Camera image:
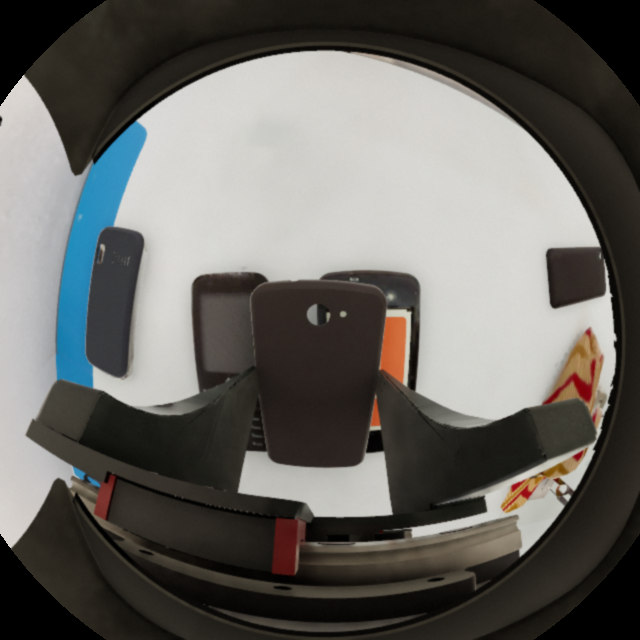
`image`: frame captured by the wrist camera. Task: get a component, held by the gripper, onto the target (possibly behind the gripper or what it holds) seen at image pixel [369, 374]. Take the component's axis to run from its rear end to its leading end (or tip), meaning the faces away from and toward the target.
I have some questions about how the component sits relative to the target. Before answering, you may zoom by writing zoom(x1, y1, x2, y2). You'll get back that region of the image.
zoom(180, 230, 470, 520)
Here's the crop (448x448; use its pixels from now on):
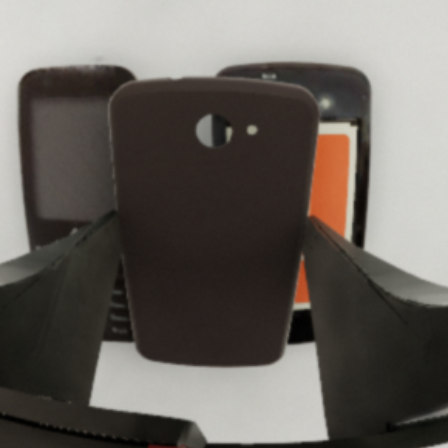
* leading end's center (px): (211, 250)
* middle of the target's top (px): (292, 223)
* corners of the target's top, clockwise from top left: (225, 120), (358, 119), (345, 307), (227, 313)
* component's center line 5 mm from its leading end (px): (211, 257)
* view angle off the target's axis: 21.7 degrees
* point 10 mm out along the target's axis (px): (296, 231)
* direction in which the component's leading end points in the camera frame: [0.03, -0.35, 0.94]
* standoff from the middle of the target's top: 1.78 cm
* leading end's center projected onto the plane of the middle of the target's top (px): (212, 233)
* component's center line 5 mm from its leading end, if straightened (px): (211, 255)
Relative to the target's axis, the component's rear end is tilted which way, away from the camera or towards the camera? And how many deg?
away, 12.3 degrees
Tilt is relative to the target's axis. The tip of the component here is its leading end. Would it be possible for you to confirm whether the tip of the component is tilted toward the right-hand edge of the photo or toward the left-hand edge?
It is tilted toward the right-hand edge.
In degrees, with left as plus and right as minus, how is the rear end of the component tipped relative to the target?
+3.6°
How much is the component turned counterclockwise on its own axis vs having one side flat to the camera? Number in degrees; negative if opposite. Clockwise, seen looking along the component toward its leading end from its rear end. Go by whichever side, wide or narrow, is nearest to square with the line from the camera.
2.1
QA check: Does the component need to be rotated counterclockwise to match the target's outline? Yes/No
Yes
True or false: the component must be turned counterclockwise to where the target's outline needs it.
True
